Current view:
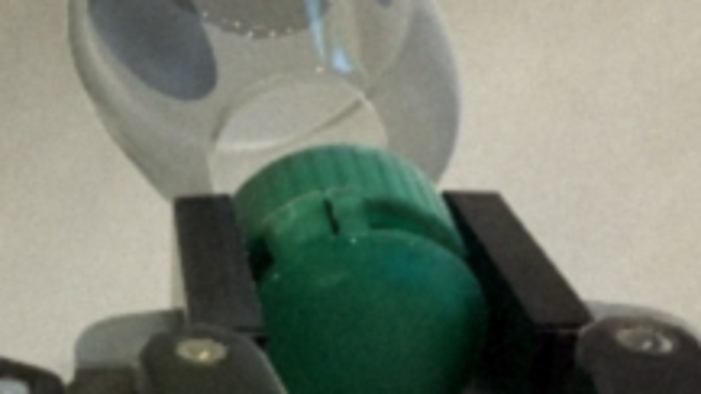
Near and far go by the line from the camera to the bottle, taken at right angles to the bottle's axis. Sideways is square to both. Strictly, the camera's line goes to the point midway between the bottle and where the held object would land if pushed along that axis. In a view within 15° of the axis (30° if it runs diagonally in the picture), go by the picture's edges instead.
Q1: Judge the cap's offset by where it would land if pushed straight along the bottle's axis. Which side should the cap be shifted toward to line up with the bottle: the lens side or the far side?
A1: the lens side

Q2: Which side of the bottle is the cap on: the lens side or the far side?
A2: the far side
